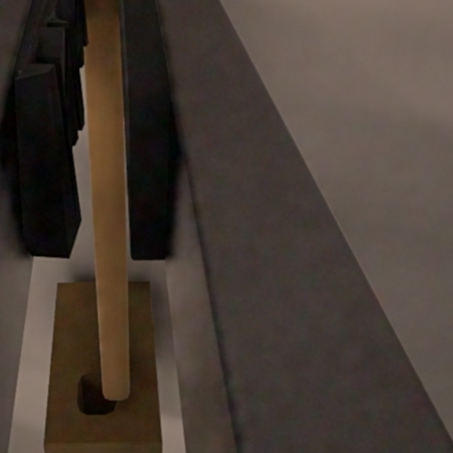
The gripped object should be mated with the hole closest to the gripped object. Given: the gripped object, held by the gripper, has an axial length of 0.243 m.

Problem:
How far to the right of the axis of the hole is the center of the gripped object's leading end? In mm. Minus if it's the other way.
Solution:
5.1

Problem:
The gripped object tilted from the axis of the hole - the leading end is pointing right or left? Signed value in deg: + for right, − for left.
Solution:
0.1

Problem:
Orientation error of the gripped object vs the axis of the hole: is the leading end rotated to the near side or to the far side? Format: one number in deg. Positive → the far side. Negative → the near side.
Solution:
0.7

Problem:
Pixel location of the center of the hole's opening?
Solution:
[96, 393]

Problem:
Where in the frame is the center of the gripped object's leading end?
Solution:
[116, 387]

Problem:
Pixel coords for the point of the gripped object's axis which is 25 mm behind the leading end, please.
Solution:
[113, 329]

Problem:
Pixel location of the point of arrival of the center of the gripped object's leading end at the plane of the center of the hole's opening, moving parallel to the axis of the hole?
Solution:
[116, 392]

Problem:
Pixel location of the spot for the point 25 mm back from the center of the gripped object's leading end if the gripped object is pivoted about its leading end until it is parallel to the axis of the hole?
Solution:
[114, 328]

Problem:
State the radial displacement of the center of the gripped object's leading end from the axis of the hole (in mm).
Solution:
5.1
